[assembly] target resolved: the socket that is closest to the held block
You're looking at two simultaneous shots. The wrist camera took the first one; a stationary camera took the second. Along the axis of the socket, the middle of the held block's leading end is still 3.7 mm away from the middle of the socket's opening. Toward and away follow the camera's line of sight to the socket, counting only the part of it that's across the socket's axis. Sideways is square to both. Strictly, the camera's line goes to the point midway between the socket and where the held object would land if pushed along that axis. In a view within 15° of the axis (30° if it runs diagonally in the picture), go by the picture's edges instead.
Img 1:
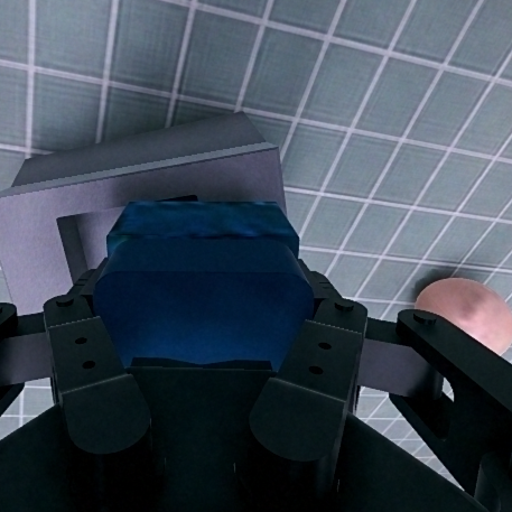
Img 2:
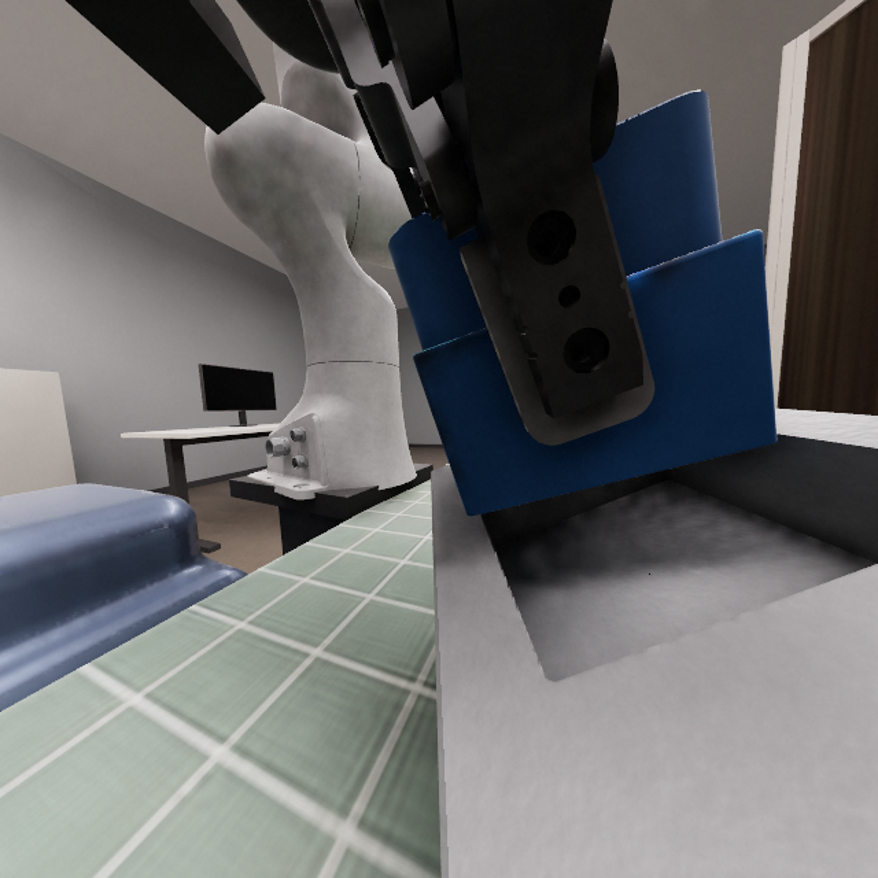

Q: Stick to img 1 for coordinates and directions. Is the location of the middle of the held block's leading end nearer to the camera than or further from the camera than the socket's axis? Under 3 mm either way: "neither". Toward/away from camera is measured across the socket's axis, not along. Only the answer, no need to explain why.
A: nearer
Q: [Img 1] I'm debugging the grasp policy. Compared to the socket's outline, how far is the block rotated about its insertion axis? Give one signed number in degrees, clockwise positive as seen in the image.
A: 9°
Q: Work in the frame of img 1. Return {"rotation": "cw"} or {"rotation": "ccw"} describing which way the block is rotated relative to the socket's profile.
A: {"rotation": "cw"}
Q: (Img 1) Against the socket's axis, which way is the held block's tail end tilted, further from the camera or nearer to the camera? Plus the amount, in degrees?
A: 4° further
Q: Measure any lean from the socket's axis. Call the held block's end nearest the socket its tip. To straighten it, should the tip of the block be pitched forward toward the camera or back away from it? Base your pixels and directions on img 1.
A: The tip should be pitched back away from the camera.
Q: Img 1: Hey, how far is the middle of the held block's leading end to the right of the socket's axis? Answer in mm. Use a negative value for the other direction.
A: 27.2
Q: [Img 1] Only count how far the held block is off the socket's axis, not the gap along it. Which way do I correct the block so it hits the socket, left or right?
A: left
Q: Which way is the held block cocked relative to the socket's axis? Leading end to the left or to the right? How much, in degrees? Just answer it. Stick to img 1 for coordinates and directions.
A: 0°
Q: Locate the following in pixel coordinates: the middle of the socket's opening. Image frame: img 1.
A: (139, 273)
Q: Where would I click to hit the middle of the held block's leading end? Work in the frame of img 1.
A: (201, 269)
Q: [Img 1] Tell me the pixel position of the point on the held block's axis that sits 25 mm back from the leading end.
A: (201, 299)
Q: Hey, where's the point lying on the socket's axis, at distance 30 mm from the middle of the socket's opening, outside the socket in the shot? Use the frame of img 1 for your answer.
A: (128, 305)
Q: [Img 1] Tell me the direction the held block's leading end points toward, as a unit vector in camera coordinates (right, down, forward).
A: [0.06, -0.29, 0.95]
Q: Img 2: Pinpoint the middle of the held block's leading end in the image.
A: (564, 443)
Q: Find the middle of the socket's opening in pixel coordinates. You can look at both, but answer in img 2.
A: (623, 486)
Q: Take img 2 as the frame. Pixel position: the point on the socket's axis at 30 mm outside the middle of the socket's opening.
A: (585, 356)
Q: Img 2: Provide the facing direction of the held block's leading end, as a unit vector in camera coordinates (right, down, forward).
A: [0.32, 0.92, 0.22]
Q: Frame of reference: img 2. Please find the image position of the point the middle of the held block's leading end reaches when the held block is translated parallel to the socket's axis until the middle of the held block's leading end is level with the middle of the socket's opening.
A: (567, 453)
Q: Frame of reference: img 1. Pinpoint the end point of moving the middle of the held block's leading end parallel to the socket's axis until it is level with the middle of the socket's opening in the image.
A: (201, 265)
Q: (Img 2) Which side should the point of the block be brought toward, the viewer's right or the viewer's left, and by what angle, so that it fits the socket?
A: The viewer's right, 4°
